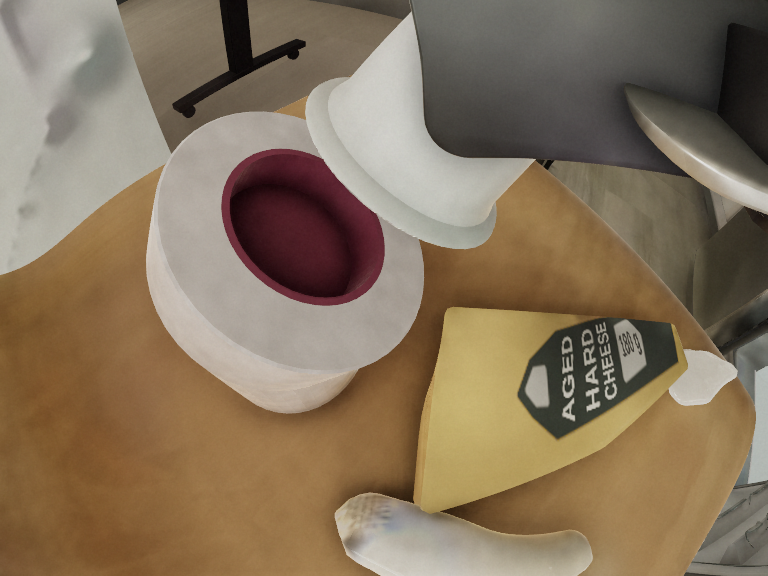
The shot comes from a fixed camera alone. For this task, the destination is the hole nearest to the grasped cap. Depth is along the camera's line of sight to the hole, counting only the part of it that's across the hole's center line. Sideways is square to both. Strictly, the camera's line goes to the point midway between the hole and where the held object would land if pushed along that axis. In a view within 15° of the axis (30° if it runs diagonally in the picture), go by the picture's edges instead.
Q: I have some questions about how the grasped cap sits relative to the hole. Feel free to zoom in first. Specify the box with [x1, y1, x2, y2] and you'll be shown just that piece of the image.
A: [170, 0, 580, 410]
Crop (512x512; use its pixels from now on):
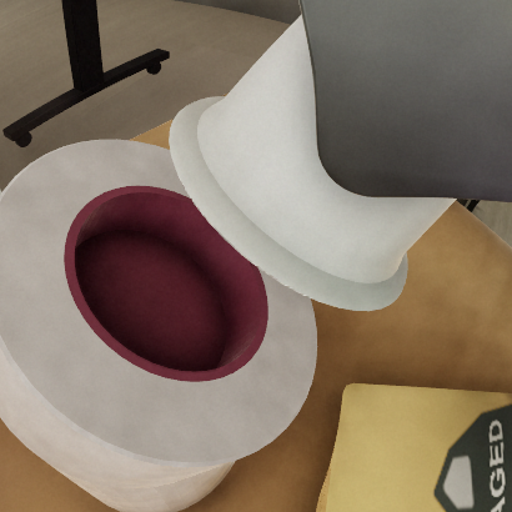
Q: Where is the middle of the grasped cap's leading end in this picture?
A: (300, 192)
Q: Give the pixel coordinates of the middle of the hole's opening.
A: (176, 273)
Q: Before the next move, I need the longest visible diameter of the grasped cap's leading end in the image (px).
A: 284 px
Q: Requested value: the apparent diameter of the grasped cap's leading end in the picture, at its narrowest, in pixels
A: 138 px
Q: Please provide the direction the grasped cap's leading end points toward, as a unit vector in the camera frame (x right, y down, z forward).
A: [-0.54, 0.44, 0.71]
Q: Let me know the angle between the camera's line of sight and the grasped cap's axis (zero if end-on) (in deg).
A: 63°
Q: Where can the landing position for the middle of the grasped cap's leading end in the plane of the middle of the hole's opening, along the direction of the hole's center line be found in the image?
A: (183, 303)
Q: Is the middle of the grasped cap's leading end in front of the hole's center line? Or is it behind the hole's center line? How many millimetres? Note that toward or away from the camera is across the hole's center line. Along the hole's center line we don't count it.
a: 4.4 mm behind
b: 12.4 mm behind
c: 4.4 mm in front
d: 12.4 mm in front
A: c
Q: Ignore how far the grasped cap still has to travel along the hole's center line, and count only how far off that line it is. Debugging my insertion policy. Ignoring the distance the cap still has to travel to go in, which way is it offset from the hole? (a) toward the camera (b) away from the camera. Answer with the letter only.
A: a
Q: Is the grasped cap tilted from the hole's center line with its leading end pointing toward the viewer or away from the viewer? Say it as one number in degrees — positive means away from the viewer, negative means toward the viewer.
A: -1
